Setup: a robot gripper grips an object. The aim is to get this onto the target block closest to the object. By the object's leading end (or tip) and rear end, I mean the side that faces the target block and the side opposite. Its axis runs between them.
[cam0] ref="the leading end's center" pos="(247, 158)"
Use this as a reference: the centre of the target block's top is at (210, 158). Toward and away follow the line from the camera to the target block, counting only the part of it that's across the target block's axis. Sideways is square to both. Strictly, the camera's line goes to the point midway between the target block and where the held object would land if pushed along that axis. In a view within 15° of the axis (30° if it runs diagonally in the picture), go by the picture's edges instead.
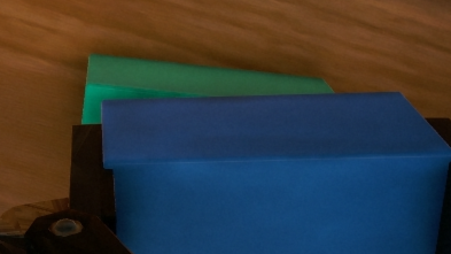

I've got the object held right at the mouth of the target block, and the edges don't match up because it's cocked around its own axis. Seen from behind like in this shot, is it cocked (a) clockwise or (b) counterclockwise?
b

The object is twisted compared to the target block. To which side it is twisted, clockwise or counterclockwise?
Counterclockwise

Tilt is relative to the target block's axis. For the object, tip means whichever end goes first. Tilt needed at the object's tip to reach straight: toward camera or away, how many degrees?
Away, 6°

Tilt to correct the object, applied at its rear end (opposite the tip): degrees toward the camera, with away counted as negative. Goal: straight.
6°

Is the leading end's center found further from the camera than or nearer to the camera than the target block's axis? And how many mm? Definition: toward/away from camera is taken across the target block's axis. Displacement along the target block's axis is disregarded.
3.9 mm nearer

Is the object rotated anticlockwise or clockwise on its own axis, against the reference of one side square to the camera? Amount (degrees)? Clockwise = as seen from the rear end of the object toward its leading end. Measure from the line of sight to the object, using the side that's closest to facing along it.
22 degrees clockwise
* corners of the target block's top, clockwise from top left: (85, 82), (355, 112), (330, 230), (72, 203)
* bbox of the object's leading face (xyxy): [100, 89, 401, 223]
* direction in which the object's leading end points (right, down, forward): [-0.01, -0.40, 0.92]
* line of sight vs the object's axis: 28 degrees
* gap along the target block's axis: 16.8 mm
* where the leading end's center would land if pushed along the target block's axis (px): (236, 132)
